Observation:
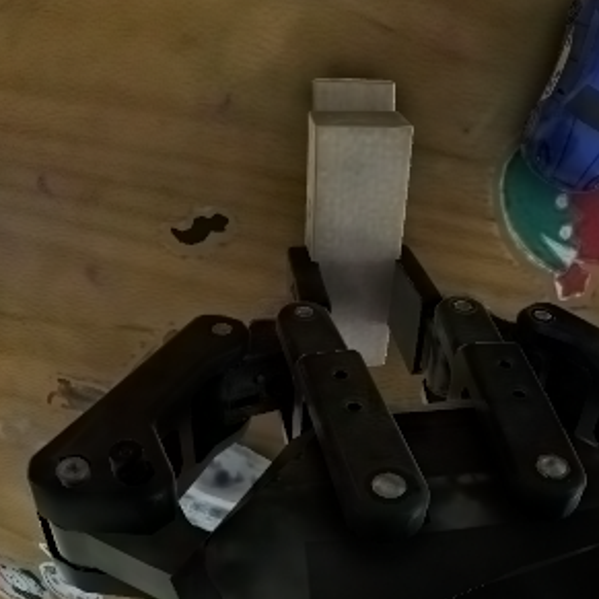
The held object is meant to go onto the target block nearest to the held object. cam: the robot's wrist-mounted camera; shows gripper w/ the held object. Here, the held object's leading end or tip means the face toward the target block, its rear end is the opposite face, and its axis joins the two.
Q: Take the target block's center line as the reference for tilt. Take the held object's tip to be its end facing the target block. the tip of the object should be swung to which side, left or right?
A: right
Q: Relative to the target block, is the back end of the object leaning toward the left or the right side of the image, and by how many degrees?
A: Toward the right side, 11 degrees
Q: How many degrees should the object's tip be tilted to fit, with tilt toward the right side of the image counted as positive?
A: 11°
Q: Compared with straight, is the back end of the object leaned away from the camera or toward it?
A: Away from the camera
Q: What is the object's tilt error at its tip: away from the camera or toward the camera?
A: The tip is off by 10° toward the camera.
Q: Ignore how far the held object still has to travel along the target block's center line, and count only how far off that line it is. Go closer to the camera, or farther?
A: Closer.
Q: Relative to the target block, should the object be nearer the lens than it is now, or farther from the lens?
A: Nearer
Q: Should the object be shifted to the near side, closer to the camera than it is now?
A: Yes
